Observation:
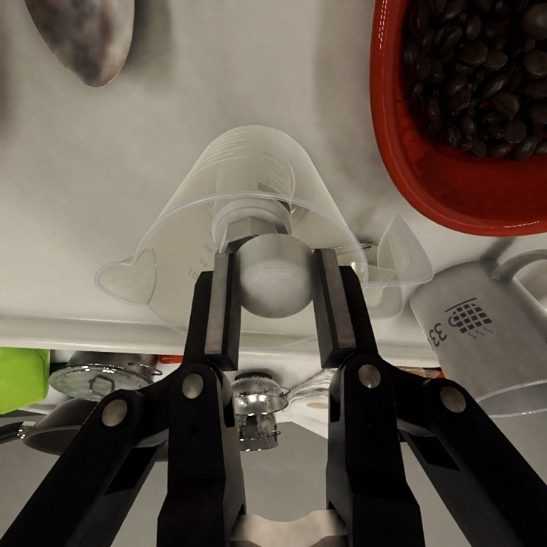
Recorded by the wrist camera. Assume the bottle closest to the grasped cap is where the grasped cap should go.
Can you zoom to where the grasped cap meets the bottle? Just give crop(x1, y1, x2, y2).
crop(180, 180, 350, 350)
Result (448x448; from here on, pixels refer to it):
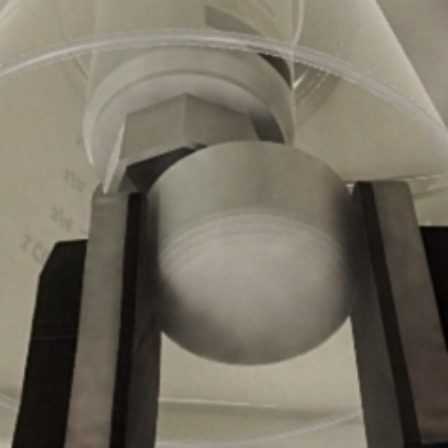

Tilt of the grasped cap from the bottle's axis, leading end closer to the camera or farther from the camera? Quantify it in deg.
farther, 3.2 deg

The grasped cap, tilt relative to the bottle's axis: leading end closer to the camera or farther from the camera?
farther
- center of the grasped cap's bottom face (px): (248, 231)
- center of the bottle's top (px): (187, 207)
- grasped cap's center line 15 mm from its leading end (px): (252, 306)
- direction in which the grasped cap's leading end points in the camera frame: [-0.03, -0.68, 0.73]
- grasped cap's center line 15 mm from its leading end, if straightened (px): (252, 310)
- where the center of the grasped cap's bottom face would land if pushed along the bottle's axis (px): (247, 207)
